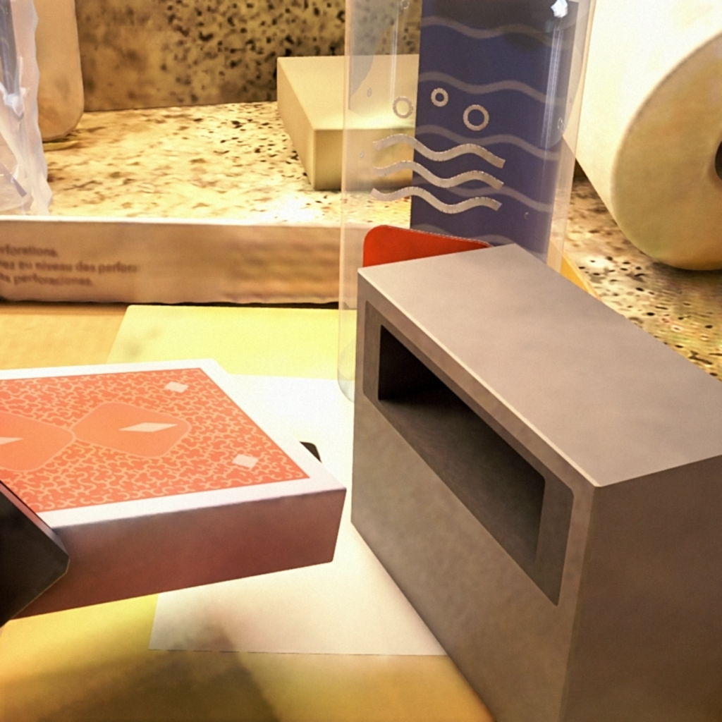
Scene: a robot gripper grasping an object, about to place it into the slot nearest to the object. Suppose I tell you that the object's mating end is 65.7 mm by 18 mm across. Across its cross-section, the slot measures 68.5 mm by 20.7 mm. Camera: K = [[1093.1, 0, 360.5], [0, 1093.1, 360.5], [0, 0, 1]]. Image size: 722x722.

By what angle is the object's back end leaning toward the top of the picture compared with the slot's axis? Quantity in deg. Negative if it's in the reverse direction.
+5
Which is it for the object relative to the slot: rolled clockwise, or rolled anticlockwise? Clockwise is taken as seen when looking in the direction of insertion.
anticlockwise
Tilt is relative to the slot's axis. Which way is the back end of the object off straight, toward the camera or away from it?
Toward the camera, by 11°.
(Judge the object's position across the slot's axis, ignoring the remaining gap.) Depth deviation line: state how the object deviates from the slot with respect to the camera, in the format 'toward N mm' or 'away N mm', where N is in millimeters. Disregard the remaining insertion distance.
away 31 mm
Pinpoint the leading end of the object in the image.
[268, 450]
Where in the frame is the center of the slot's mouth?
[449, 433]
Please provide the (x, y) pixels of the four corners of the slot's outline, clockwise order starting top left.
[380, 321], [546, 479], [534, 570], [377, 399]
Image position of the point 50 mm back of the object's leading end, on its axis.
[47, 475]
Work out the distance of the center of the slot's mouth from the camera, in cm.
22.9 cm
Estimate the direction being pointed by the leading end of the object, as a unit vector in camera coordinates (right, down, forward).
[0.84, -0.06, 0.54]
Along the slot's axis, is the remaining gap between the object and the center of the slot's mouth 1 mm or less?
no
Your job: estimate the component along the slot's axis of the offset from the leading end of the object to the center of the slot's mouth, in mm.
30 mm
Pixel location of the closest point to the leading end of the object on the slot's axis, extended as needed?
[318, 464]
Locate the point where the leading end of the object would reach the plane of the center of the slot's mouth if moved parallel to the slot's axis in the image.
[387, 424]
